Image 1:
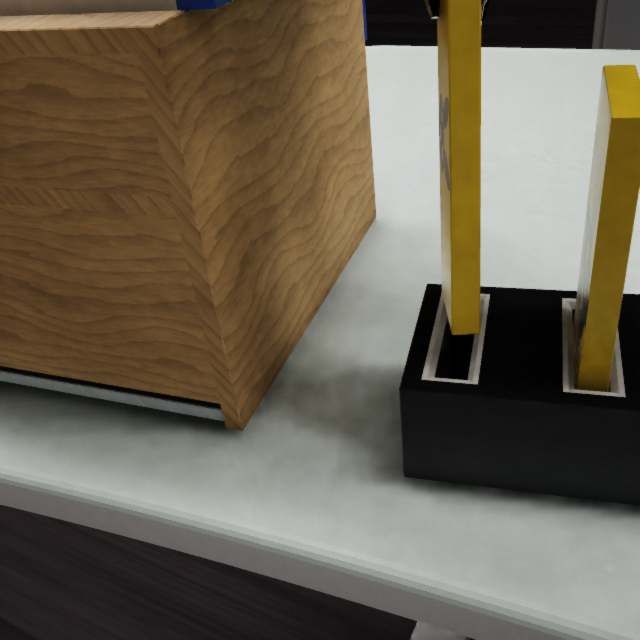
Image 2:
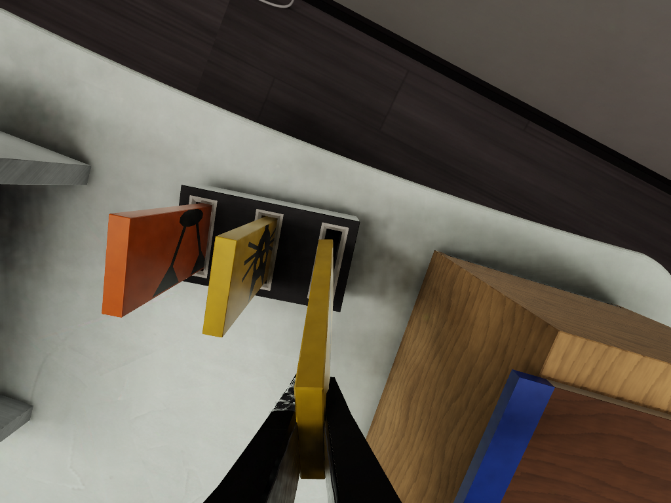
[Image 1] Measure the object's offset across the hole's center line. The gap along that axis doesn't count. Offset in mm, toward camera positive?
-2.0 mm
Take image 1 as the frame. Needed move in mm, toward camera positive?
2.0 mm
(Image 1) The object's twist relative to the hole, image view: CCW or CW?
CCW
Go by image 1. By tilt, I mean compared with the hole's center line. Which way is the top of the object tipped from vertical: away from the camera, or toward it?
away
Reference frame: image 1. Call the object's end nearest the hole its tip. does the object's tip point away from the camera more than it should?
no
